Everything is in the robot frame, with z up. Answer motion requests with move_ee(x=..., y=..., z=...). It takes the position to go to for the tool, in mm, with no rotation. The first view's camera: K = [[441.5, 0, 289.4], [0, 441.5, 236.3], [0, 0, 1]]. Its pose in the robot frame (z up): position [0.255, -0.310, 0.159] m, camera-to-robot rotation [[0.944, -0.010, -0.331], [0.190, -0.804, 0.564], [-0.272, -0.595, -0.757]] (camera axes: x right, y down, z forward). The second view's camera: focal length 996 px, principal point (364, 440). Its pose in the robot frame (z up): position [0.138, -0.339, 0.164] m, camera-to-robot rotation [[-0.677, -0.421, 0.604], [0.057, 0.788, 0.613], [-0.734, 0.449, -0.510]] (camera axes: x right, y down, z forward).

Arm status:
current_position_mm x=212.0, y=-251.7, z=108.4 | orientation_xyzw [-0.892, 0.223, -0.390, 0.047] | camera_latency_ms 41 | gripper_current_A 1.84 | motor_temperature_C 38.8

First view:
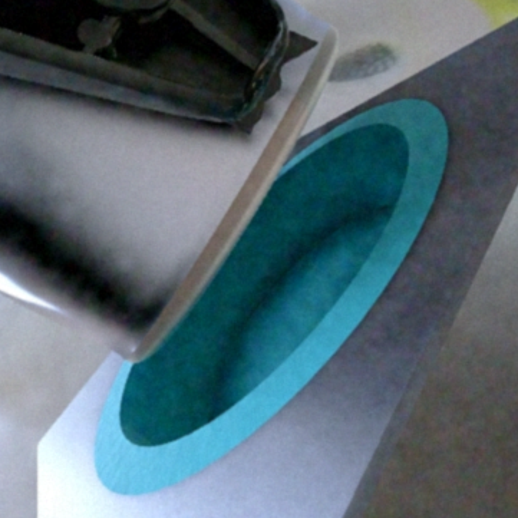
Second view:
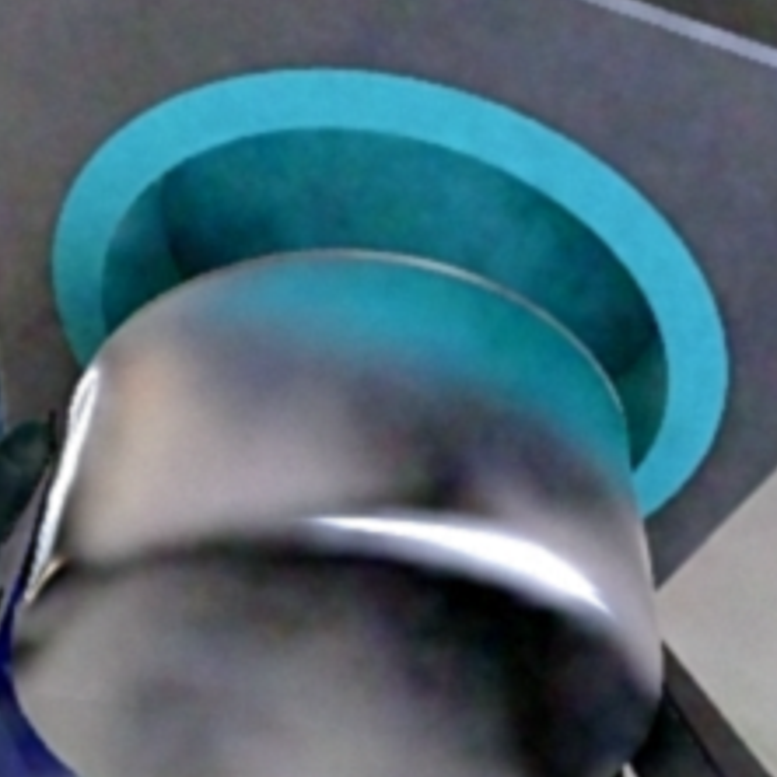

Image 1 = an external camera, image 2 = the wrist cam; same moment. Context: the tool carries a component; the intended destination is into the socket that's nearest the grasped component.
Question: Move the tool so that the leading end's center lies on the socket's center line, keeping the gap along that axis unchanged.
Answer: move_ee(x=209.6, y=-259.3, z=108.8)
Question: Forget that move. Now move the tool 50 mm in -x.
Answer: move_ee(x=162.0, y=-251.7, z=108.4)
